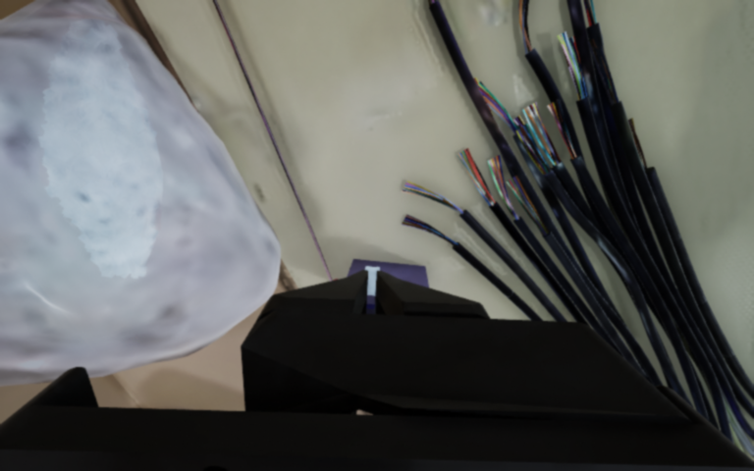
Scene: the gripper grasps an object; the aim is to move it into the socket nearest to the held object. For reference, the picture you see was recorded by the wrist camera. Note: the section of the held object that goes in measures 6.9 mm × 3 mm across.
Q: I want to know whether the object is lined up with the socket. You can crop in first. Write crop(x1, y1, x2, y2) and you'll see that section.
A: crop(310, 240, 410, 340)
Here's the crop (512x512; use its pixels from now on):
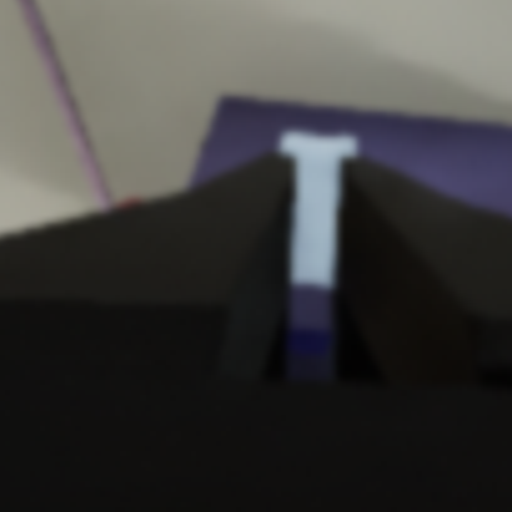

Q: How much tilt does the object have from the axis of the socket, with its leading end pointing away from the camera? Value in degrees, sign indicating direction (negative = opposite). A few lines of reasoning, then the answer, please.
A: If it were straight, the object would be seen about 60° from end-on
It's seen about 60° from end-on
Its rear end leans 60 - 60 = 0°
Final answer: 0

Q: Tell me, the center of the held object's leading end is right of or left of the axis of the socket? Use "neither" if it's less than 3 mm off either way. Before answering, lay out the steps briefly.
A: Leading end at (311, 281), socket at (287, 339)
Gap along the axis ≈ 7.1 mm
Pushed straight in, it lands at (306, 349)
Its miss has a component of 19.7 px right
Scale that way ≈ 10.75 px/mm
Offset = 19.7 / 10.75 = 1.8 mm
Final answer: neither

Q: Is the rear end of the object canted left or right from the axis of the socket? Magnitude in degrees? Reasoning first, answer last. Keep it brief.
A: Leading end at (311, 281)
10 mm back along its center line: (319, 181)
If it were straight, that would be at (319, 181)
The difference has a component of 0.0 px right
At about 11.23 px/mm, that's 0.0 / 11.23 = 0.0 mm
Its rear end leans asin(0.0 / 10) = 0° that way
Final answer: 0°
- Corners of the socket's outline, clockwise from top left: (247, 322), (331, 331), (328, 355), (241, 346)
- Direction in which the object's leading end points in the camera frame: [-0.08, 0.95, 0.32]
